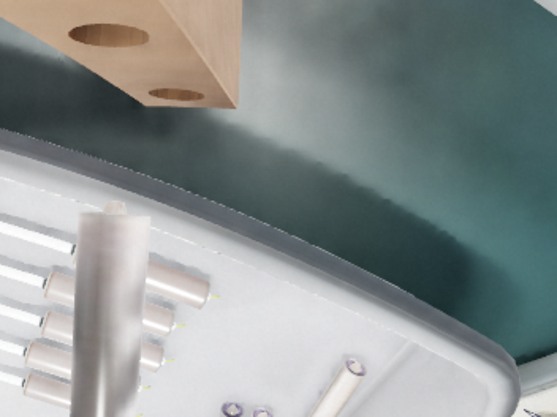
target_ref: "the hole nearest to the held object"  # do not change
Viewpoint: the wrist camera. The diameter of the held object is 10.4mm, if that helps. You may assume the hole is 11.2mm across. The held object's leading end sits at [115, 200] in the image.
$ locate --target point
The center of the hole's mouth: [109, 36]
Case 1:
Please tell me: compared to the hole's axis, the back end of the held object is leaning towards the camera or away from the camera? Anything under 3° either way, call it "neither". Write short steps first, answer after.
If it were straight, the held object would be seen about 89° from end-on
It's seen about 89° from end-on
Its back end leans 89 - 89 = 0°
=> neither

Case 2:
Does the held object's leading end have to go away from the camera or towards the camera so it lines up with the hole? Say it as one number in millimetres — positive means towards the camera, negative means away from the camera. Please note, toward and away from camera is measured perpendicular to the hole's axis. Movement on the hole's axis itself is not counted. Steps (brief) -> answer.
Leading end at [115, 200], hole at [109, 36]
Gap along the axis ≈ 23.7 mm
Pushed straight in, it lands at [123, 45]
Its miss has a component of 8.6 px away from the camera
Scale that way ≈ 1.96 px/mm
Offset = 8.6 / 1.96 = 4.4 mm
=> 4.4

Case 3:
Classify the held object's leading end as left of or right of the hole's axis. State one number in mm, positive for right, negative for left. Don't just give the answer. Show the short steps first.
Leading end at [115, 200], hole at [109, 36]
Gap along the axis ≈ 23.7 mm
Pushed straight in, it lands at [123, 45]
Its miss has a component of 15.1 px right
Scale that way ≈ 7.16 px/mm
Offset = 15.1 / 7.16 = 2.1 mm
=> 2.1

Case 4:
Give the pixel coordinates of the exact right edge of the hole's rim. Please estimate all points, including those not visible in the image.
[151, 38]

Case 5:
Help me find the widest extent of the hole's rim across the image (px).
82 px

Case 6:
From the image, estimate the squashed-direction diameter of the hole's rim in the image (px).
23 px

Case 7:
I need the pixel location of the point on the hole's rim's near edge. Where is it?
[109, 23]

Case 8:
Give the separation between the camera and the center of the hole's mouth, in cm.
8.5 cm

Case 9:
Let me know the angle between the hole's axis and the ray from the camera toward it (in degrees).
72°

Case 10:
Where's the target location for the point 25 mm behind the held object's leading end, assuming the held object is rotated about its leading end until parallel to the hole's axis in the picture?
[106, 365]

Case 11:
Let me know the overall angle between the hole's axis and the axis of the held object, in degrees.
1°
